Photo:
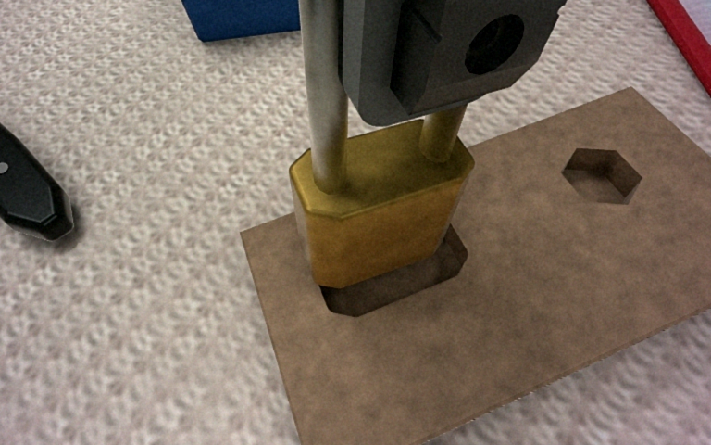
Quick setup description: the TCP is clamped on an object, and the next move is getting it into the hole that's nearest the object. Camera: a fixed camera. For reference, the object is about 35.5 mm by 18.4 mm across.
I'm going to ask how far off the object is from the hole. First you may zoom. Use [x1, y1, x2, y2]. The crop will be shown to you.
[200, 70, 570, 440]
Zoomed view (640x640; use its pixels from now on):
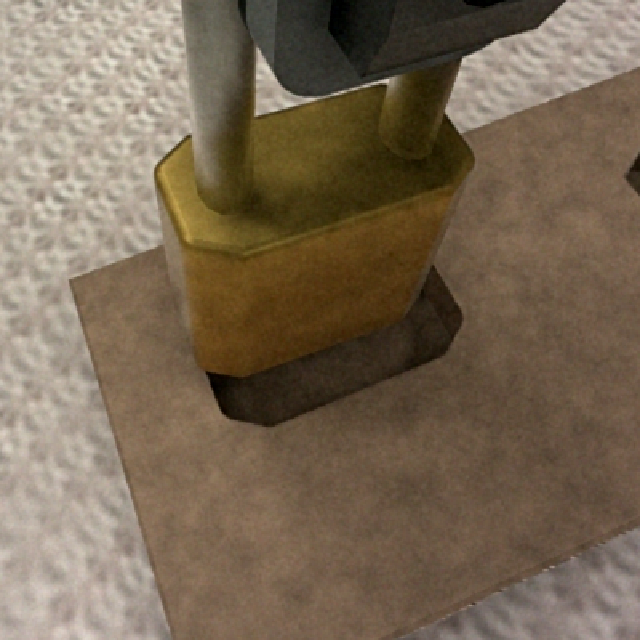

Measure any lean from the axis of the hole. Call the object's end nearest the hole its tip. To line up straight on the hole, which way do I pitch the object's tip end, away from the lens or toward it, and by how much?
Away from the lens, 2°

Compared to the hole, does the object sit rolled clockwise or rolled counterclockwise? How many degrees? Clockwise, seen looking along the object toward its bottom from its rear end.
0 deg

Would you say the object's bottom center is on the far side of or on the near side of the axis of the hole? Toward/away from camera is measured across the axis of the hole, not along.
far side

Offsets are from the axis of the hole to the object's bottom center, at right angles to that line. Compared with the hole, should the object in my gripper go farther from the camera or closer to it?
It should go closer to the camera.

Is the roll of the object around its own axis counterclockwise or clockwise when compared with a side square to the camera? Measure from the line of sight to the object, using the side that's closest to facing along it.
counterclockwise

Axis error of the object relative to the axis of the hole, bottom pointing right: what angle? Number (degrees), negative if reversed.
-6

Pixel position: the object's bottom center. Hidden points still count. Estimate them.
[298, 298]

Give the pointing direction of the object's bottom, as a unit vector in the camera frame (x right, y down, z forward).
[-0.03, 0.53, 0.85]

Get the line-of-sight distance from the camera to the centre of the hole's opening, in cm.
10.7 cm

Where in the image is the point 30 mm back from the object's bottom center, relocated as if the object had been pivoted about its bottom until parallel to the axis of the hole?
[288, 176]

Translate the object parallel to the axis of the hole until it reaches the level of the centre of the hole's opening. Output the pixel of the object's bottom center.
[298, 306]
